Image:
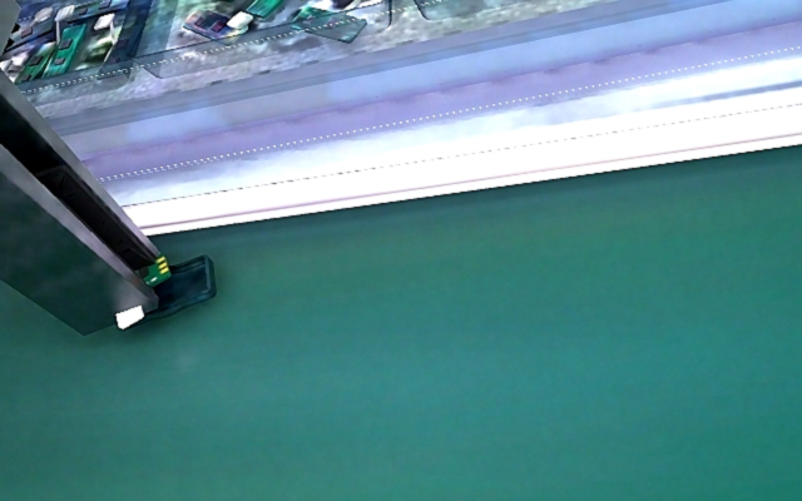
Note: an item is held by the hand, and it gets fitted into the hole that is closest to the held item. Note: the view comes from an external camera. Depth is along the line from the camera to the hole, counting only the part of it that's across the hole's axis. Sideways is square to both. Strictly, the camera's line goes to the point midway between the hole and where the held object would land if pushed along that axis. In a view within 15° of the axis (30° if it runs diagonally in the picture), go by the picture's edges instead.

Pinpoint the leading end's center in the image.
[127, 288]
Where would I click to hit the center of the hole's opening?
[162, 289]
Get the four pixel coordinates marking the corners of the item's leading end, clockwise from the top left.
[83, 300], [164, 255], [171, 276], [87, 324]
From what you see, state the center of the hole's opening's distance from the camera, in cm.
20.9 cm
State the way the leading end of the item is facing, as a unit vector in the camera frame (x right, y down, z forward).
[0.25, 0.62, 0.75]
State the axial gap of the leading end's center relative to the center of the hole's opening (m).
0.007
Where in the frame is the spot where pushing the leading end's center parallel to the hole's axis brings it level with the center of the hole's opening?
[139, 298]
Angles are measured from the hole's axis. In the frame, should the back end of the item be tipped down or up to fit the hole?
down
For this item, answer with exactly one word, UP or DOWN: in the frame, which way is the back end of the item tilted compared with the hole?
UP
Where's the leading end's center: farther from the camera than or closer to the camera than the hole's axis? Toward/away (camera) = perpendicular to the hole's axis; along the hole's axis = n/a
farther
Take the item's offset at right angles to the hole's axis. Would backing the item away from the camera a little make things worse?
Yes
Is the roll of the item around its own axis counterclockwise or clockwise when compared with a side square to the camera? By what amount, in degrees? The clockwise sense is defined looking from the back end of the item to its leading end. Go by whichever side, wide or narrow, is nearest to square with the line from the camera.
19° clockwise
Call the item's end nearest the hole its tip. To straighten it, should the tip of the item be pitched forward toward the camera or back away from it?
The tip should be pitched back away from the camera.
